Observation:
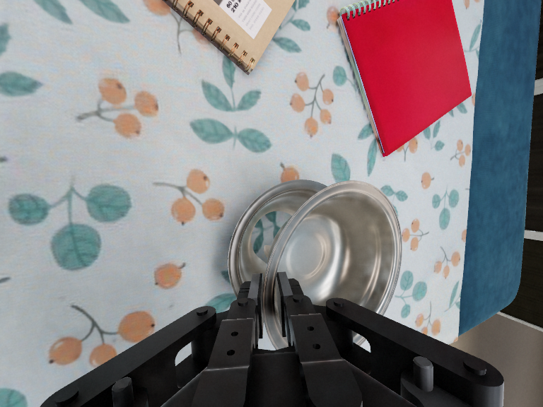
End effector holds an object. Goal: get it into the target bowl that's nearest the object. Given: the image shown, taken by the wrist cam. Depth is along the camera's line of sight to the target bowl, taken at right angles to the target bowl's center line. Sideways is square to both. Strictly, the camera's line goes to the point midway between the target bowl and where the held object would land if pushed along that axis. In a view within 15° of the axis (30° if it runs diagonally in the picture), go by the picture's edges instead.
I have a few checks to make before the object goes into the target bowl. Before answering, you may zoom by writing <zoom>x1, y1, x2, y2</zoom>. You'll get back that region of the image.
<zoom>150, 110, 410, 370</zoom>
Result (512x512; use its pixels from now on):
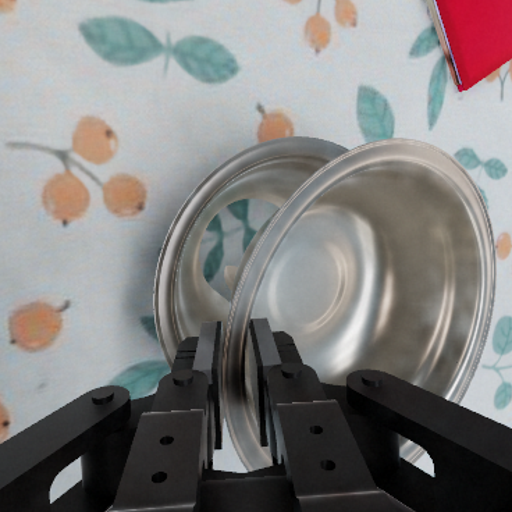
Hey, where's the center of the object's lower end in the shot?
(307, 285)
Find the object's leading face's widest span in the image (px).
163 px
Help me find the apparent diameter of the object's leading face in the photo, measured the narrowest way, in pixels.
120 px
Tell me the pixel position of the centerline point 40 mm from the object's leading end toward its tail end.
(376, 320)
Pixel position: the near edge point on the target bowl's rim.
(188, 226)
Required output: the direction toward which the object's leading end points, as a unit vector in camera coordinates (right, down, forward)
[-0.50, -0.12, 0.86]
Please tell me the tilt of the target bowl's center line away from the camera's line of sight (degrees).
36°
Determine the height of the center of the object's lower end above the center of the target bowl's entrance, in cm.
0.80 cm
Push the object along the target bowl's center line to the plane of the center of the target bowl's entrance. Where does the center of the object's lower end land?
(298, 280)
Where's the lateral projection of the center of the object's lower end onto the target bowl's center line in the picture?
(306, 287)
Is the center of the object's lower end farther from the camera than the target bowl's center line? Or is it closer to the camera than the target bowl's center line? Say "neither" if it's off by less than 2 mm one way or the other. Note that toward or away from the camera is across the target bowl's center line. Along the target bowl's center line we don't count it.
neither
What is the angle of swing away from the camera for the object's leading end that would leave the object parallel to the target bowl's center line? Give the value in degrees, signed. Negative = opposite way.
6
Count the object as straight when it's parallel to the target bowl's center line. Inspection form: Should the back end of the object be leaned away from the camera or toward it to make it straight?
The back end should be leaned 6° toward the camera.
